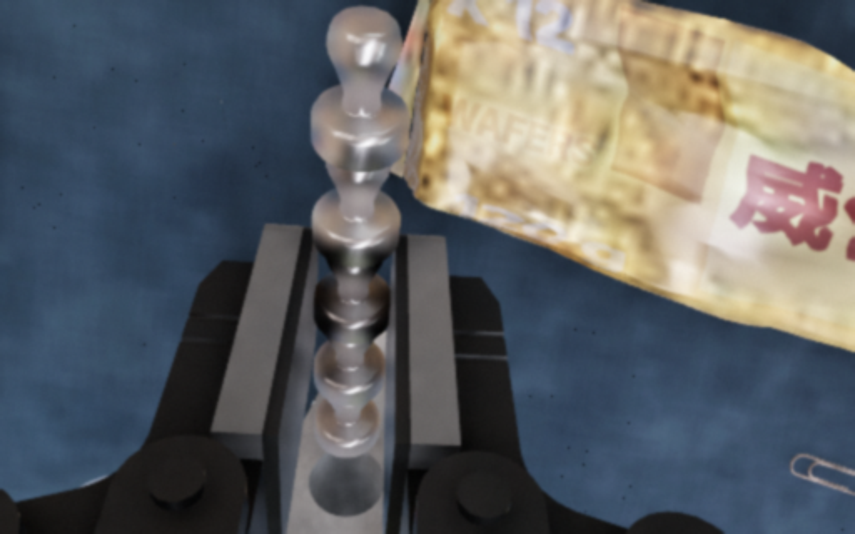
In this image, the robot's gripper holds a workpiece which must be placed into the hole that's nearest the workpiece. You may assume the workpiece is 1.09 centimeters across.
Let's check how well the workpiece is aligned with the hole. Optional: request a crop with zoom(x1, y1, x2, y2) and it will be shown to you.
zoom(190, 194, 530, 534)
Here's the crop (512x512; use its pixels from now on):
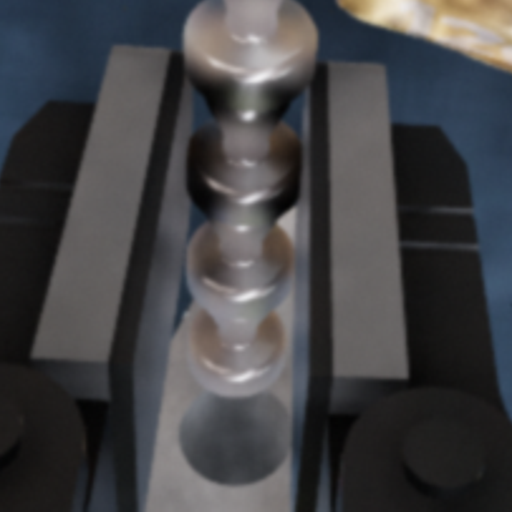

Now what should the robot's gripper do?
Move the workpiece 2 mm further from the camera. Then push it straight in.

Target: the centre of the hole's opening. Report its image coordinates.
(236, 432)

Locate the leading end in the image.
(236, 356)

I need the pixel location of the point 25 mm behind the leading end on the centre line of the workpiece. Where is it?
(242, 224)

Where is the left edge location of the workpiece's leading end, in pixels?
(187, 356)

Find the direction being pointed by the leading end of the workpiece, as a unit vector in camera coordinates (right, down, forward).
[-0.10, 0.67, 0.74]

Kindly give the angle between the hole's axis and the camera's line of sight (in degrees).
28

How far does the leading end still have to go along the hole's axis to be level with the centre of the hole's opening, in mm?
21 mm

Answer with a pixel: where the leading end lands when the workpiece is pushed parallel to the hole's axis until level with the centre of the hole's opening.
(234, 444)
